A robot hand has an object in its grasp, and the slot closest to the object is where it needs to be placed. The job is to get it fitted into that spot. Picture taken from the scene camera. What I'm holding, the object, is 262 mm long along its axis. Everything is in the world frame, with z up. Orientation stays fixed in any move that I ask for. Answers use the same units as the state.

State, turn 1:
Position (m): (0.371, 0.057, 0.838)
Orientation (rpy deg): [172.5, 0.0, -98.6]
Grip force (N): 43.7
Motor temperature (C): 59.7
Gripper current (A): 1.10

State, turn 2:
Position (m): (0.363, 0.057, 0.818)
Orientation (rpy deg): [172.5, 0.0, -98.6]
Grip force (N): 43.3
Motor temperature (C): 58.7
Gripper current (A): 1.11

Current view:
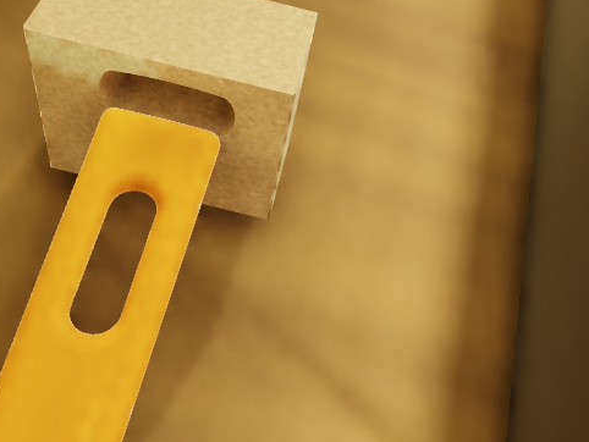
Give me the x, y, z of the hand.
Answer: (0.363, 0.057, 0.818)

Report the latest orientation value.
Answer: [172.5, 0.0, -98.6]

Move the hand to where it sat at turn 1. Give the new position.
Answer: (0.371, 0.057, 0.838)
